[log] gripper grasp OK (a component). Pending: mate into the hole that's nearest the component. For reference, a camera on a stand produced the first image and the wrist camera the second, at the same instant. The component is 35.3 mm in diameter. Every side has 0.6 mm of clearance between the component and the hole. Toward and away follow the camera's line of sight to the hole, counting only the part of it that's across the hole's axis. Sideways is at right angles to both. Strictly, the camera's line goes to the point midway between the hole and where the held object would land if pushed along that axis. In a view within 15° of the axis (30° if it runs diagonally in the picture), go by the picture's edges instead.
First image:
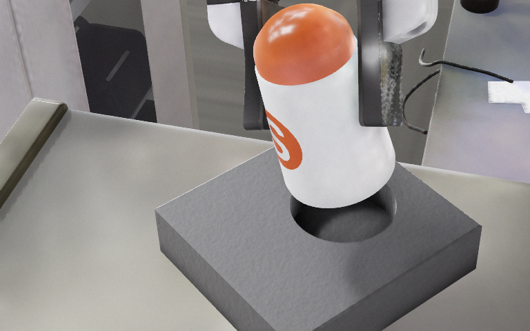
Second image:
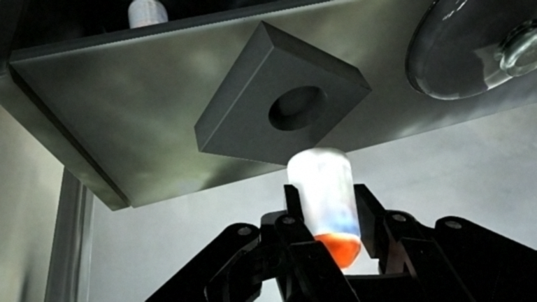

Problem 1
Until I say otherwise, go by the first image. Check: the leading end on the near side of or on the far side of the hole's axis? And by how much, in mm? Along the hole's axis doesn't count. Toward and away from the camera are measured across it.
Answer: 15.2 mm to the near side

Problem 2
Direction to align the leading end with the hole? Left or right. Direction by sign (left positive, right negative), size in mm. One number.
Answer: -1.0
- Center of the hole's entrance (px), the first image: [342, 204]
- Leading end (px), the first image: [340, 170]
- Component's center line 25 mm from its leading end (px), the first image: [322, 108]
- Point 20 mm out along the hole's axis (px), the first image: [343, 160]
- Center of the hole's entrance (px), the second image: [298, 110]
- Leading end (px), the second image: [317, 163]
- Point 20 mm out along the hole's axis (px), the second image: [310, 135]
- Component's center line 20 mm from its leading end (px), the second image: [322, 195]
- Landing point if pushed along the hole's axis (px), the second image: [300, 125]
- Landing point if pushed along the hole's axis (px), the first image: [339, 235]
